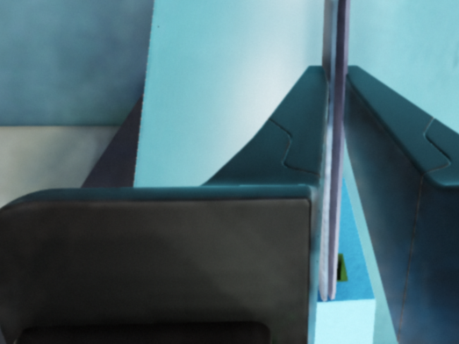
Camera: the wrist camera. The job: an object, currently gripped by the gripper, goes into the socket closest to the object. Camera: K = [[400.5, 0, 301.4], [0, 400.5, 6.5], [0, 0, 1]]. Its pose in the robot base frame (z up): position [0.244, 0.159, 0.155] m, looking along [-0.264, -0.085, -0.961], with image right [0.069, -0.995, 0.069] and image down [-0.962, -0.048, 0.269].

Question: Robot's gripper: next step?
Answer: Swing the object's rear end 4 degrees further from the camera, pivoting on its leading end. Roll it 9 degrees clockwise, as seen from its rear end. Shift the object 2 mm to the right and 10 mm further from the camera. Then push it straight in.
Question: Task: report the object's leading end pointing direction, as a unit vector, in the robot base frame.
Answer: [-1.00, -0.06, -0.07]
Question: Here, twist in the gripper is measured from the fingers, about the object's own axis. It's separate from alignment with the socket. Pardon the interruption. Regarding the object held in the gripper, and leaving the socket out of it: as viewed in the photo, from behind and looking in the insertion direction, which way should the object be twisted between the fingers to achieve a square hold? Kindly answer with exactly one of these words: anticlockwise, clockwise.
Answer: clockwise
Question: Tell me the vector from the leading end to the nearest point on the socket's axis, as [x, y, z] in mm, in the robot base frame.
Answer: [0.2, -4.0, -9.4]
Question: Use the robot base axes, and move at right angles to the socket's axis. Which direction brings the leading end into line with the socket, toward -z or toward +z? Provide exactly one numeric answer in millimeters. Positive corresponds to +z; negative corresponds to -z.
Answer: -9
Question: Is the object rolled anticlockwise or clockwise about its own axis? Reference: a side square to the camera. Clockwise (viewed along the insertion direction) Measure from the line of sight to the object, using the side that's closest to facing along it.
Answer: Anticlockwise
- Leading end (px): (326, 292)
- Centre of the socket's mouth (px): (334, 267)
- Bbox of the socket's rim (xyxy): [322, 254, 346, 280]
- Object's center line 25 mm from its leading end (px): (328, 234)
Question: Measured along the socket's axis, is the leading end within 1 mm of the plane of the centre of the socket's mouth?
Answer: Yes
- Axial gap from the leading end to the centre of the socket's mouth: 0 mm
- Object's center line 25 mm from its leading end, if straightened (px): (328, 230)
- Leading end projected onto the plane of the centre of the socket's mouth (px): (326, 293)
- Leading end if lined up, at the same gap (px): (334, 266)
